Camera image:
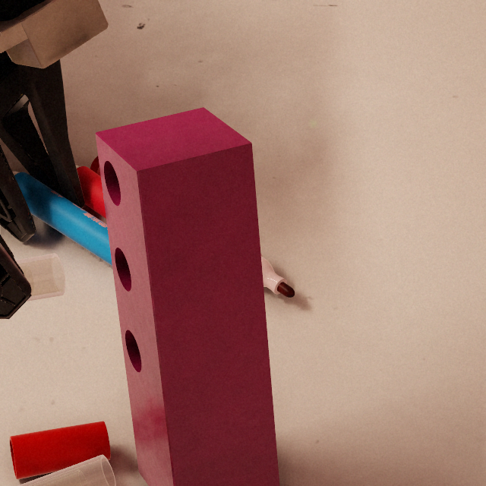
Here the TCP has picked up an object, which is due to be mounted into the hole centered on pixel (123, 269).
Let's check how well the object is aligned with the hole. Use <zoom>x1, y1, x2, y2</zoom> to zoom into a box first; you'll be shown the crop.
<zoom>0, 170, 180, 350</zoom>
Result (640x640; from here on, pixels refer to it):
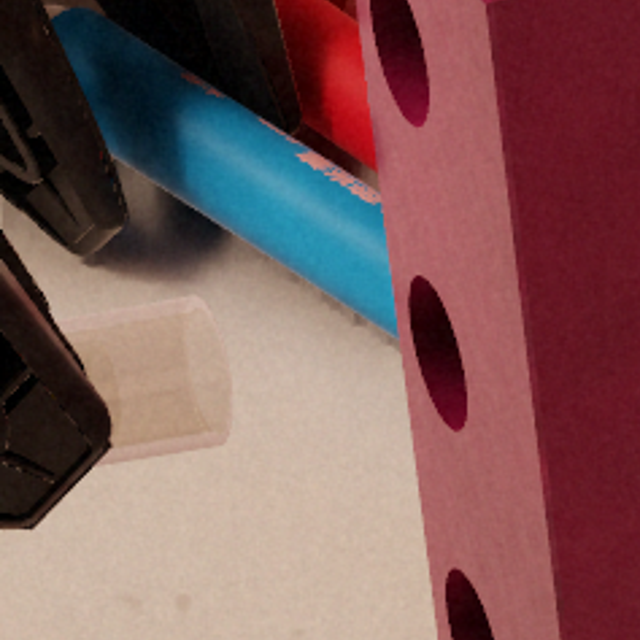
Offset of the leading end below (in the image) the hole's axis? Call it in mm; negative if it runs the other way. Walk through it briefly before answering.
Leading end at (208, 370), hole at (437, 353)
Gap along the axis ≈ 26.3 mm
Pushed straight in, it lands at (456, 305)
Its miss has a component of 42.1 px toward the top of the picture
Scale that way ≈ 9.85 px/mm
Offset = 42.1 / 9.85 = 4.3 mm
Answer: -4.3
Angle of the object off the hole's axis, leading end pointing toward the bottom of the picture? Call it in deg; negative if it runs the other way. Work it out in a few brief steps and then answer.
Leading end at (208, 370)
10 mm back along its center line: (111, 387)
If it were straight, that would be at (111, 396)
The difference has a component of 8.0 px toward the top of the picture
At about 10.19 px/mm, that's 8.0 / 10.19 = 0.8 mm
Its rear end leans asin(0.8 / 10) = 5° that way, so its leading end points toward the bottom of the picture
Answer: +5
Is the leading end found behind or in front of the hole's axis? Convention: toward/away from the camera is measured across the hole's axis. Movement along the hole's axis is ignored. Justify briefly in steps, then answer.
Leading end at (208, 370), hole at (437, 353)
Gap along the axis ≈ 26.3 mm
Pushed straight in, it lands at (456, 305)
Its miss has a component of 30.3 px toward the viewer
Scale that way ≈ 2.67 px/mm
Offset = 30.3 / 2.67 = 11.3 mm
Answer: In front
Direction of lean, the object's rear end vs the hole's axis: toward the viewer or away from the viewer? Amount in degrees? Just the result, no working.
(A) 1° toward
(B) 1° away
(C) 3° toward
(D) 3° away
C
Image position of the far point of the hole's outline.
(417, 358)
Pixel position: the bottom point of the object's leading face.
(222, 445)
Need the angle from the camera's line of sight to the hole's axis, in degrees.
75°
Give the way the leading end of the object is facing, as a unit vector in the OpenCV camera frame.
[0.90, -0.16, 0.40]
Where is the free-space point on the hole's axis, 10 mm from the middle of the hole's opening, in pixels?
(346, 378)
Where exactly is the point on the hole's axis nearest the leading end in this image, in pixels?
(194, 418)
